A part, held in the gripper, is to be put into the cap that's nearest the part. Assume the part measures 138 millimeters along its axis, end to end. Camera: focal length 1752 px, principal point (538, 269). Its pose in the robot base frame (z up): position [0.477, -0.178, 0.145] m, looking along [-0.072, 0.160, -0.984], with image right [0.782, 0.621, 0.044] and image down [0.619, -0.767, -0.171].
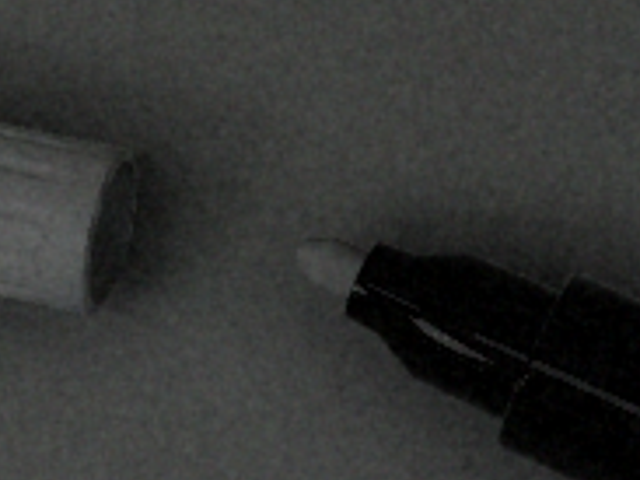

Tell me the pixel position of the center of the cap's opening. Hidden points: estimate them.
(112, 232)
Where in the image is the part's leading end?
(295, 248)
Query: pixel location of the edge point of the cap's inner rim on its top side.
(128, 160)
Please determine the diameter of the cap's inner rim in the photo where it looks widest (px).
148
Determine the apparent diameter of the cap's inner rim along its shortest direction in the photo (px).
35
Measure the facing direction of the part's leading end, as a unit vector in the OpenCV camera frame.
[-0.91, -0.41, 0.08]
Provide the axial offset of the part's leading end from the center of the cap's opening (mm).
14.1
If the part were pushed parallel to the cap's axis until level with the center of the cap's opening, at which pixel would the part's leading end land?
(122, 211)
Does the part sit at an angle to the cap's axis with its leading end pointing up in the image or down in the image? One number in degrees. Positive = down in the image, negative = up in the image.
-12
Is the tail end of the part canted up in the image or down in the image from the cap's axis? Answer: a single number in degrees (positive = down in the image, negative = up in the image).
12
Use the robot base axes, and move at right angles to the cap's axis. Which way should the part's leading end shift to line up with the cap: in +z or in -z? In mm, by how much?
1.3 mm +z
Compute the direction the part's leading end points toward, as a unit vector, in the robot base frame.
[-0.97, -0.24, -0.04]
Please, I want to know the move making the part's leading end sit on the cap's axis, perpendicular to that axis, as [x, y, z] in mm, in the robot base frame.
[0.9, -1.8, 1.3]
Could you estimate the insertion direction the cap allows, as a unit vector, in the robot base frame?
[-0.89, -0.45, 0.00]
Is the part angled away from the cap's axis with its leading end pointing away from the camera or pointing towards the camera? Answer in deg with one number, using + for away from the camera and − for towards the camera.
5
